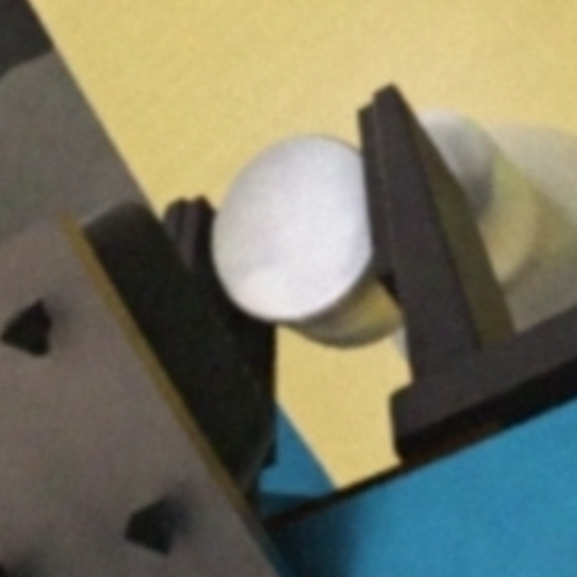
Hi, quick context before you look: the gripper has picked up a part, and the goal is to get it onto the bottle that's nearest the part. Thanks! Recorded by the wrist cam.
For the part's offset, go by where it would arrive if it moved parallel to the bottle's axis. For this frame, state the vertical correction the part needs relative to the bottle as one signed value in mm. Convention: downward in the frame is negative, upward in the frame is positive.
+14 mm

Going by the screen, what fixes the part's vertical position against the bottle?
Bring it higher

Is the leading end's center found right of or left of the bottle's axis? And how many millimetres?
left, 11 mm

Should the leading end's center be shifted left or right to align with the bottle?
right
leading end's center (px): (355, 264)
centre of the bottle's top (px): (425, 184)
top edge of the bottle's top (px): (424, 109)
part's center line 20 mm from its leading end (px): (299, 228)
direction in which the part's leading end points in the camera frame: [0.37, 0.33, 0.87]
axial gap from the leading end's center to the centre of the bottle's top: 4 mm
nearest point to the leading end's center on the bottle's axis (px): (417, 178)
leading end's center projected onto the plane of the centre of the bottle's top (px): (364, 269)
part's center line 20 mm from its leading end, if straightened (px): (300, 231)
